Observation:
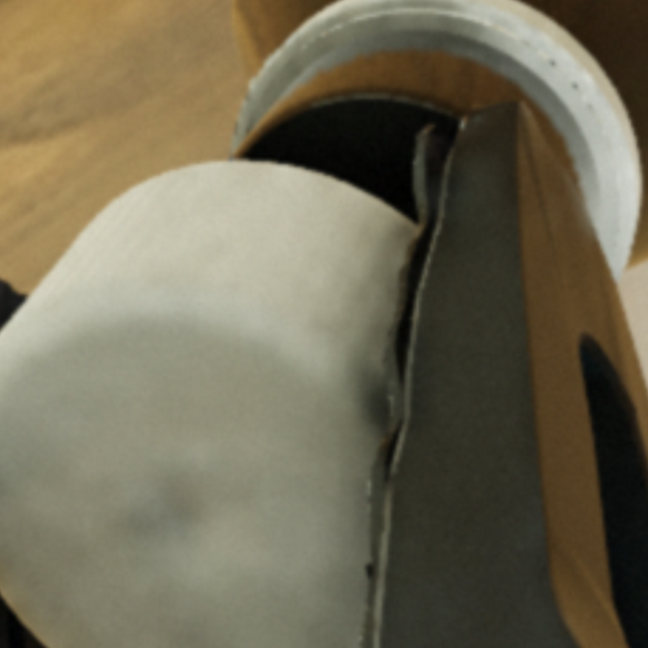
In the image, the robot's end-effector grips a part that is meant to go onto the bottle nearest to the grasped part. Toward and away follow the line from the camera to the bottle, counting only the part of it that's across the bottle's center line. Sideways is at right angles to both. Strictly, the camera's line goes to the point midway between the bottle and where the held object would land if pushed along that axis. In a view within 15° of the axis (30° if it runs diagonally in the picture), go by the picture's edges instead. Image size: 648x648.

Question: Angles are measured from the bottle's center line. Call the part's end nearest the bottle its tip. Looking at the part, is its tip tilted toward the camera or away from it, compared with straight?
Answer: toward

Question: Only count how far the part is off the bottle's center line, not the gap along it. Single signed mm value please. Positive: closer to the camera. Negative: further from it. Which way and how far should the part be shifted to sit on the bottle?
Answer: 5.7

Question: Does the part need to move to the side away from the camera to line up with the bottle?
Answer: No

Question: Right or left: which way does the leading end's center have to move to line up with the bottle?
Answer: Right

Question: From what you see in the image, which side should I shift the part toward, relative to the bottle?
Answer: The right
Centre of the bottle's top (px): (383, 272)
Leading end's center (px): (276, 381)
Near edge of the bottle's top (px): (474, 116)
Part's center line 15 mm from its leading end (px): (193, 520)
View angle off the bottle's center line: 26.8°
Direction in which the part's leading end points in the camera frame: [0.28, -0.36, 0.89]
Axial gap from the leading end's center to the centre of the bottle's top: 9.1 mm
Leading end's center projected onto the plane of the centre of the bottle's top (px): (313, 320)
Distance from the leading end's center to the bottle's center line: 6.2 mm
